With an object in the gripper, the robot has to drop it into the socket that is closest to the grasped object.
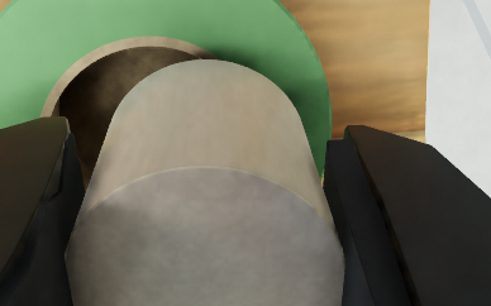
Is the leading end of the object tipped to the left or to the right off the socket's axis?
Right

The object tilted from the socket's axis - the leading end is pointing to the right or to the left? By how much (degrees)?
9° right

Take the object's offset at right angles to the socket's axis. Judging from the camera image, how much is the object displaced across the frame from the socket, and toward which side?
7.9 mm toward the right

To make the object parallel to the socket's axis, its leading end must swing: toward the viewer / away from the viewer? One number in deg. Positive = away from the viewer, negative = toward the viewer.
4

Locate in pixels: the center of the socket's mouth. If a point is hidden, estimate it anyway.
x=151, y=146

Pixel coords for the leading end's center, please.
x=206, y=153

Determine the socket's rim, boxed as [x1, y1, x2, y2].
[47, 46, 251, 234]

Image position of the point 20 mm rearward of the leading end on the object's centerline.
x=204, y=232

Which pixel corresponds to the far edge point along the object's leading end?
x=222, y=233

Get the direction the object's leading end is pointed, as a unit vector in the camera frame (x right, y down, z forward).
[0.01, -0.47, 0.88]

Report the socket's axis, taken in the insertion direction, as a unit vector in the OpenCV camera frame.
[-0.12, -0.39, 0.91]

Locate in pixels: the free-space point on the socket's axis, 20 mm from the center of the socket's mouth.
x=158, y=207

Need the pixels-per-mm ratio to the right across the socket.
6.5

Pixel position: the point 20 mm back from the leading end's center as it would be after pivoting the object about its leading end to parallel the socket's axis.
x=227, y=219

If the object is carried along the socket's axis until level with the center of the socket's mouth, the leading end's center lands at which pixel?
x=202, y=141
